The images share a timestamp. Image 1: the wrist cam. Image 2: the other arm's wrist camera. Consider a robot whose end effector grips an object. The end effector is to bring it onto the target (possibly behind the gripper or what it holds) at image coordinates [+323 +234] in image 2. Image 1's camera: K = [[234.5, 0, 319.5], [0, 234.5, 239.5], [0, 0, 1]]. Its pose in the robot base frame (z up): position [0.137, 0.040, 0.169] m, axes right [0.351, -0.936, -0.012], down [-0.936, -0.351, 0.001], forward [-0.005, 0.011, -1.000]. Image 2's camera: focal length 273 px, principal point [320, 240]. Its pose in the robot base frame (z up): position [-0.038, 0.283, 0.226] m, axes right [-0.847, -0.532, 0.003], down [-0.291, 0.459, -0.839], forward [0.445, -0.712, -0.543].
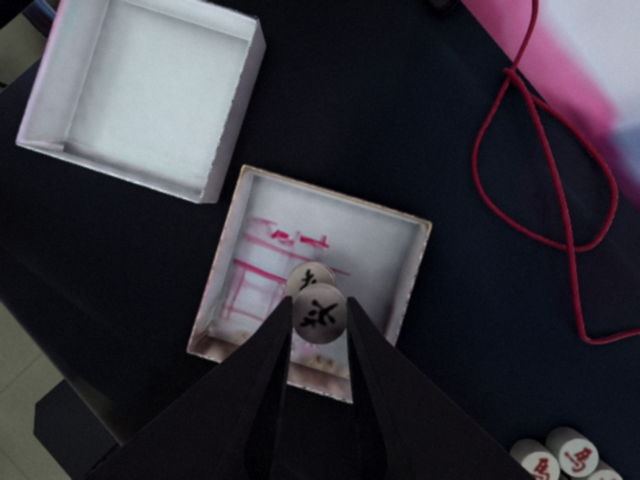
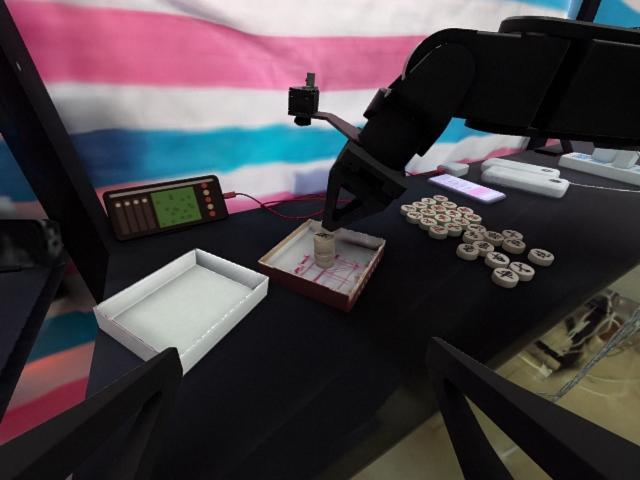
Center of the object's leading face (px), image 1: [320, 309]
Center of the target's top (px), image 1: [310, 290]
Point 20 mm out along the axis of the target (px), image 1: [307, 300]
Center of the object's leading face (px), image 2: [331, 229]
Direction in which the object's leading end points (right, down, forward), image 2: [-0.02, 0.84, 0.55]
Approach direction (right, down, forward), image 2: [0.00, 0.84, 0.54]
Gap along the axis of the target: 6.1 mm
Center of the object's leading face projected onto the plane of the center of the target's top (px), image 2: [331, 233]
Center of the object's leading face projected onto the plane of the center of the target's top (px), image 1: [320, 305]
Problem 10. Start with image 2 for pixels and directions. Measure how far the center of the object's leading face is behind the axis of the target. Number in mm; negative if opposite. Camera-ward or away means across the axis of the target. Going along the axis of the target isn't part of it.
3.8
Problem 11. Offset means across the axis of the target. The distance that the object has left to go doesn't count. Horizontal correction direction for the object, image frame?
left
